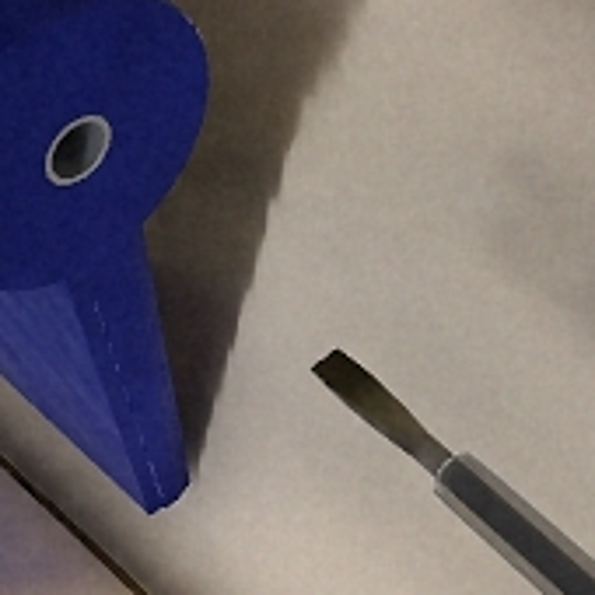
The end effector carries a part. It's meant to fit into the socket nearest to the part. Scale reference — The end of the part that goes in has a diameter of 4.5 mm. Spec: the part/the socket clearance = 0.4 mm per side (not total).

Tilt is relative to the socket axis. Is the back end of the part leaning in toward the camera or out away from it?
toward
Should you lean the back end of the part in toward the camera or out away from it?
away
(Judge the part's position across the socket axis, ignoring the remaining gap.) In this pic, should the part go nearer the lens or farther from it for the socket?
Nearer
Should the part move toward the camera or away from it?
toward
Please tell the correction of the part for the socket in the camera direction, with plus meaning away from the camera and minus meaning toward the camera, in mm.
-7 mm
